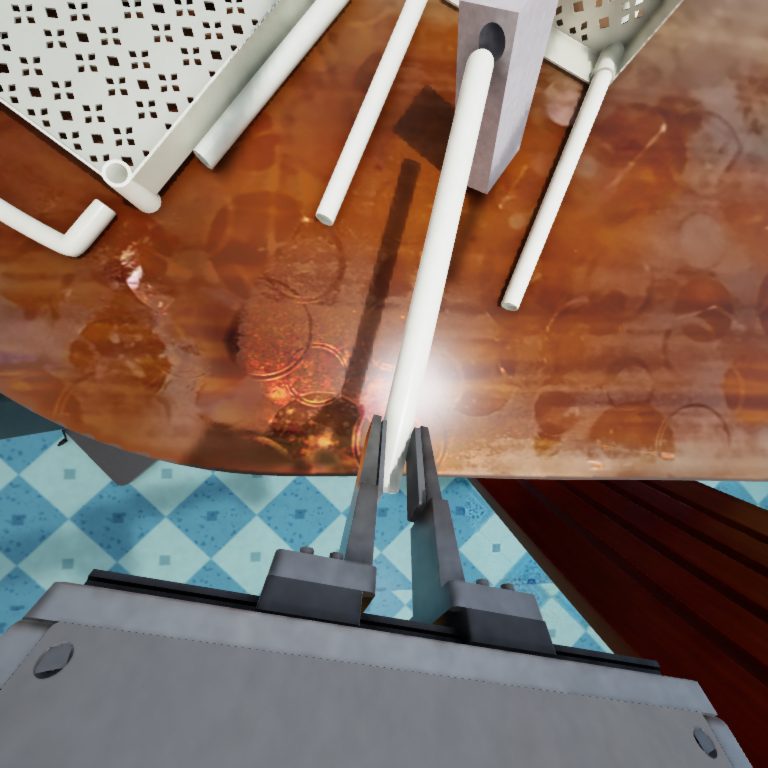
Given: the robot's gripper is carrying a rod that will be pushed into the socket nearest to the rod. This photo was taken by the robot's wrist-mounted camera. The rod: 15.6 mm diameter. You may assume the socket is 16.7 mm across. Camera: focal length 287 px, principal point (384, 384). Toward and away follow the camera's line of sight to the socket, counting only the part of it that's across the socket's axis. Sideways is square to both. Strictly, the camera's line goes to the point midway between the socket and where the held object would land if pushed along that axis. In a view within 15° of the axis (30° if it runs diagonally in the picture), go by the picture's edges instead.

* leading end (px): (479, 65)
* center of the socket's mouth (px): (491, 43)
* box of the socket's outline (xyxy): [478, 22, 505, 62]
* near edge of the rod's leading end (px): (489, 50)
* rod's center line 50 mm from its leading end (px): (462, 142)
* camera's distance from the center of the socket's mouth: 25.9 cm
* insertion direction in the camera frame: [0.58, -0.81, 0.05]
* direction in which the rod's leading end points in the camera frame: [0.23, -0.97, 0.09]
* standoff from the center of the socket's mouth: 9.3 mm
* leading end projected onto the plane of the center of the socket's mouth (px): (488, 53)
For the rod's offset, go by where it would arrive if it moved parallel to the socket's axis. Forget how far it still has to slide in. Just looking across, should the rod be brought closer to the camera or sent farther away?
closer
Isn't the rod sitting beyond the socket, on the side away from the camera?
Yes
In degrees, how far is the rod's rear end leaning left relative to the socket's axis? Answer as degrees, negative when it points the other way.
-20
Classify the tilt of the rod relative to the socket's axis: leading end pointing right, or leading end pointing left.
left
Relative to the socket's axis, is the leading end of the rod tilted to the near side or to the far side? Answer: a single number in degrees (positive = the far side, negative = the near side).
11
